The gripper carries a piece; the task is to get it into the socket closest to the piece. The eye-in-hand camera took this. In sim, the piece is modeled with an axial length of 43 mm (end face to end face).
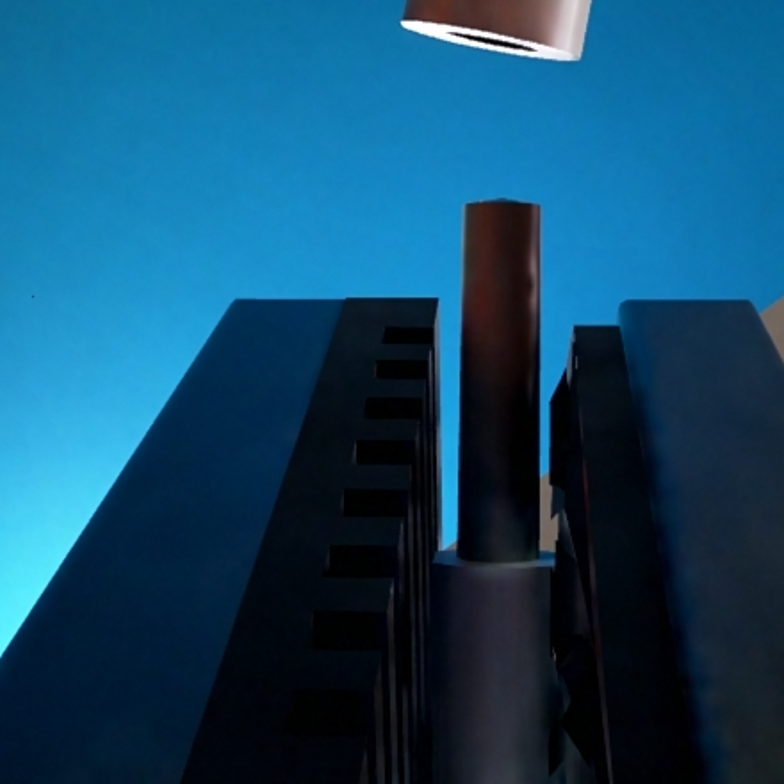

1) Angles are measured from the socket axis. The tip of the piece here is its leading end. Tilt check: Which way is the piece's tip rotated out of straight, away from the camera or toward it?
The tip is rotated 4° away from the camera.
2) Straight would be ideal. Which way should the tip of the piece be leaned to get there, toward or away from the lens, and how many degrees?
Toward the lens, 4°
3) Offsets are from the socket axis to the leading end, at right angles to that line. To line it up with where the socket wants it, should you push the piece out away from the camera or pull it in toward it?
Pull in
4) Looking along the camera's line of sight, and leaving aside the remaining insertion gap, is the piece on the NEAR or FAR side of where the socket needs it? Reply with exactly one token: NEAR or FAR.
FAR
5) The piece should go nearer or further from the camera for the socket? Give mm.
Nearer, 9.2 mm.
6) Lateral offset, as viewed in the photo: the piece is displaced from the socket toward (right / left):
Right
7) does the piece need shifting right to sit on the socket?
no
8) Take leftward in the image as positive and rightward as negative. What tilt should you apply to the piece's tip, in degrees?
-13°
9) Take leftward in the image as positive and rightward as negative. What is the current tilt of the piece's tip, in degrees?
13°
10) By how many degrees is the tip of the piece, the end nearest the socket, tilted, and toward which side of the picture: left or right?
13° to the left
